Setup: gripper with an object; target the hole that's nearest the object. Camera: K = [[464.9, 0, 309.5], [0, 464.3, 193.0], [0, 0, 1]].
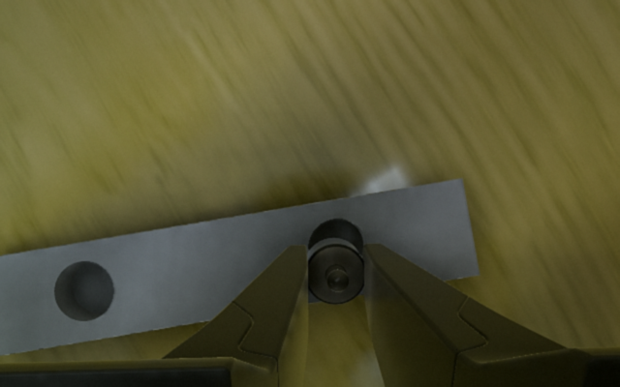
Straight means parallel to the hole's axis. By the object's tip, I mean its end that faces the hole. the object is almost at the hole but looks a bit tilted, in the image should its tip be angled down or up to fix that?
its tip should be angled down.
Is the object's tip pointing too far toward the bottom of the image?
No
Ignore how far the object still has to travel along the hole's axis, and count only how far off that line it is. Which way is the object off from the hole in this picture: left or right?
left
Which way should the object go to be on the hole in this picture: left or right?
right
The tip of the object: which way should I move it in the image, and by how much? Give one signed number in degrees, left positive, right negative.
-2°
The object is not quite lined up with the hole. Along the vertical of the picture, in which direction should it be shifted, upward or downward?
Upward
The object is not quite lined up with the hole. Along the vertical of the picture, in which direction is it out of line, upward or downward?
Downward
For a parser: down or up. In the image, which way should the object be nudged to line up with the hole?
up
